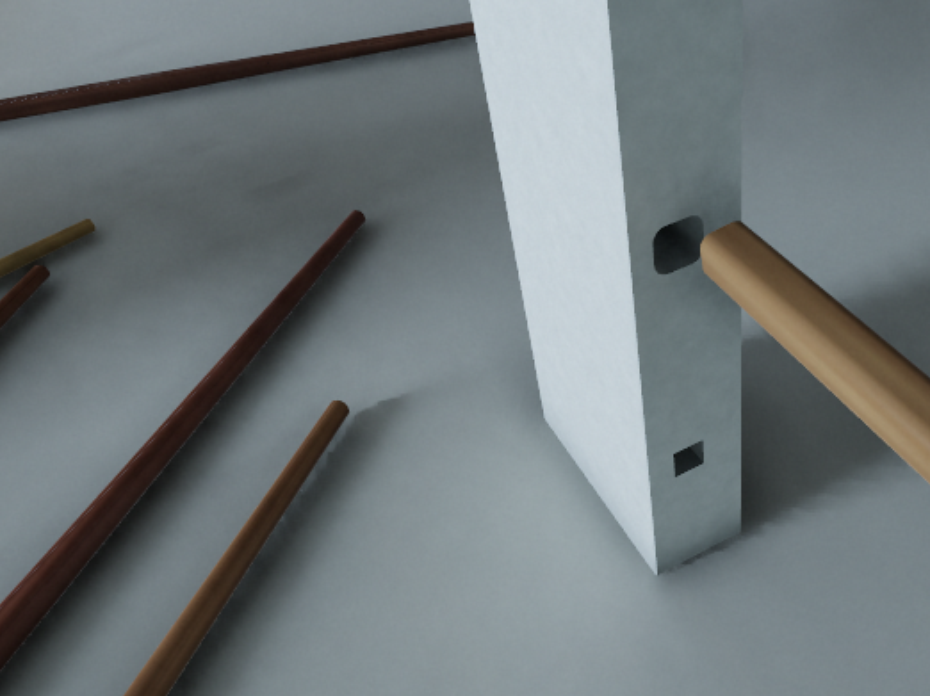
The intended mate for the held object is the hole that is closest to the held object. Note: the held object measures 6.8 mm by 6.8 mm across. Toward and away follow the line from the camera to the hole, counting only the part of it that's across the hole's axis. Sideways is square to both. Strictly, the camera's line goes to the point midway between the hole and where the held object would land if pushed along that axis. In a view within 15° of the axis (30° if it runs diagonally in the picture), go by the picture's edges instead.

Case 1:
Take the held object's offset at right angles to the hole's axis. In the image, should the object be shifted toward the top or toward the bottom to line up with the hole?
Toward the bottom

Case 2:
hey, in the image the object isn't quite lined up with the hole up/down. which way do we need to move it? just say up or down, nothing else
down

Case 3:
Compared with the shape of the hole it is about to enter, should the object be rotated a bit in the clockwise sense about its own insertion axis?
Yes

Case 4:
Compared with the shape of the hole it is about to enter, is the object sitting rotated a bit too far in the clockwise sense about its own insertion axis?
No

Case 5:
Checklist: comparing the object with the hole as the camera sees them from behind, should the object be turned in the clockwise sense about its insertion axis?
Yes
